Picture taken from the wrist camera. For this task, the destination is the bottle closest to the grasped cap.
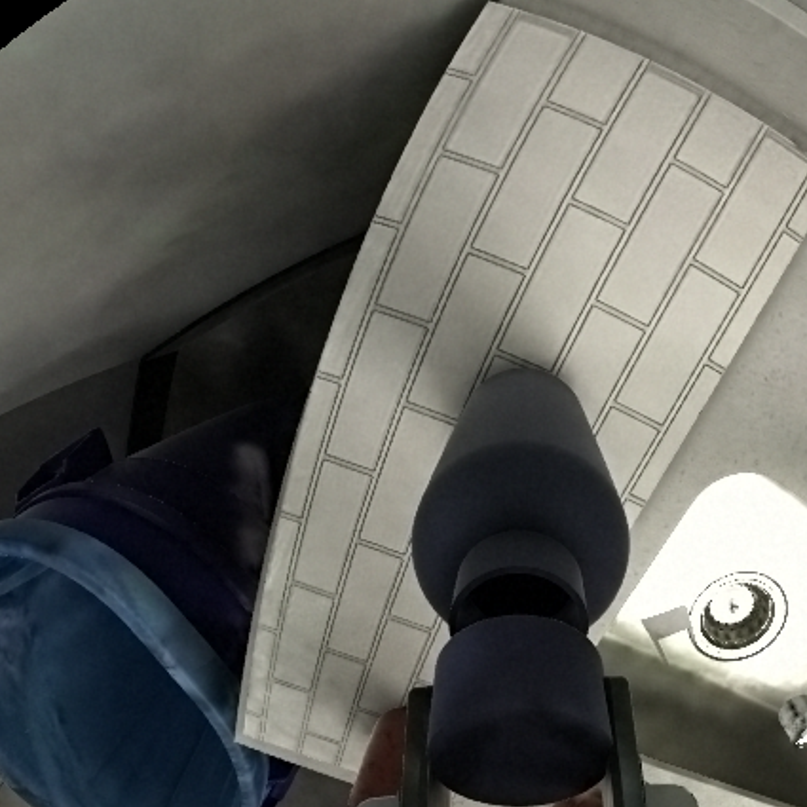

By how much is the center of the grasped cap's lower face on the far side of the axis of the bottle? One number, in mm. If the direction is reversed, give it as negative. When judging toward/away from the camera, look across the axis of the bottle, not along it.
6.9
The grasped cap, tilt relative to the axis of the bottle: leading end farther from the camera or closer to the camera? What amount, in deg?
Closer, 11 deg
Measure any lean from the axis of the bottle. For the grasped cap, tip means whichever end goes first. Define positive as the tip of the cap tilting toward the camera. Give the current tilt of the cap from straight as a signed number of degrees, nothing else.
11
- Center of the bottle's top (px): (518, 628)
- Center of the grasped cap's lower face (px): (519, 673)
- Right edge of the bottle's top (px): (589, 630)
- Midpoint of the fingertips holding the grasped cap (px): (519, 695)
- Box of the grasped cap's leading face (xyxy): [435, 612, 602, 722]
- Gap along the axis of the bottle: 10.1 mm
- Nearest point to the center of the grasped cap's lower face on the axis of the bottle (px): (518, 651)
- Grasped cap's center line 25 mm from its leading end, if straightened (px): (517, 744)
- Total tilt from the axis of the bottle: 11 deg
